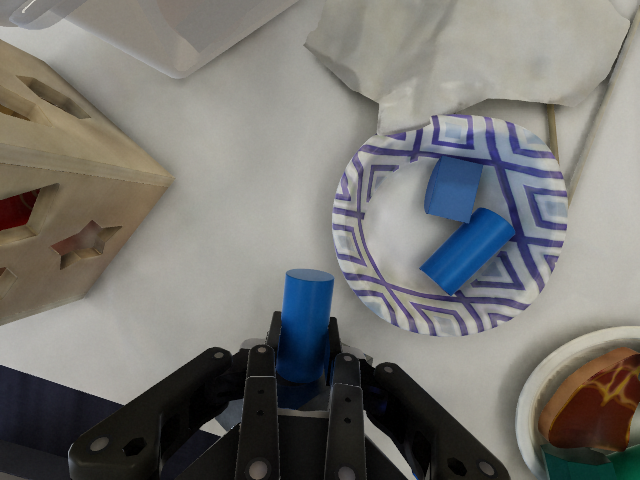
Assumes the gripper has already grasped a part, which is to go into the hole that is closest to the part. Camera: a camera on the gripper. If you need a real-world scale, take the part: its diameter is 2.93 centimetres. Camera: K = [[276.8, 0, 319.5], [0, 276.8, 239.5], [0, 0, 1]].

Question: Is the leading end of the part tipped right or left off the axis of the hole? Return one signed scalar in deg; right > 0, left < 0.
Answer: +1

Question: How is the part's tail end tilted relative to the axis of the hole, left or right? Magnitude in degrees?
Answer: left, 1°
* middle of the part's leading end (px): [299, 368]
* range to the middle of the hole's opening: 19.1 cm
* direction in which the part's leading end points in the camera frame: [-0.11, 0.99, 0.12]
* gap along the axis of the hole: 2.4 mm
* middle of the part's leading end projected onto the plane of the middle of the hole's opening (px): [299, 371]
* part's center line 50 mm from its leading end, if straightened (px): [309, 290]
